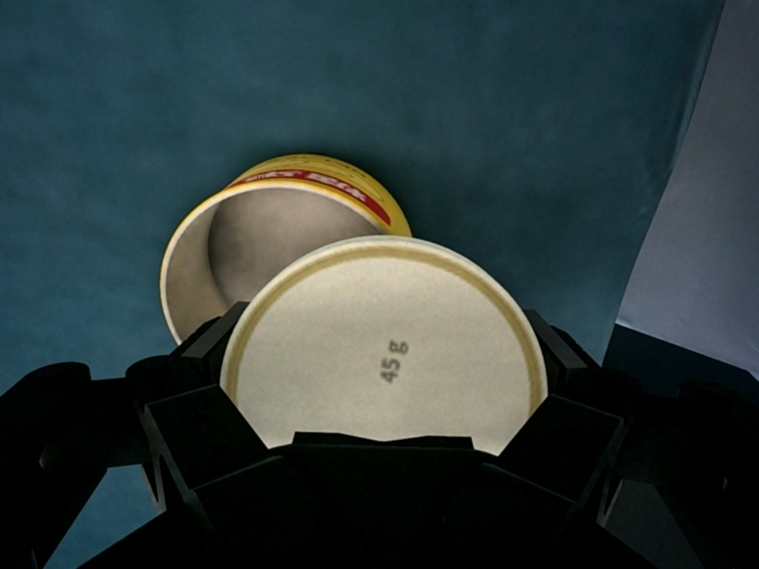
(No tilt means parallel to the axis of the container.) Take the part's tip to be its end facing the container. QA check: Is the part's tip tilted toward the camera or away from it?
The tip is tilted 14° away from the camera.

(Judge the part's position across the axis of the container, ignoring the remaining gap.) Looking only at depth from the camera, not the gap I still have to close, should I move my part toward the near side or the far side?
Toward the near side.

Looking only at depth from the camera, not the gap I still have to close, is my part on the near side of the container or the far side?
It's on the far side.

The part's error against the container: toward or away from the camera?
Away

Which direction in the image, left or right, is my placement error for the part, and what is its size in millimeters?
Right, 29 mm
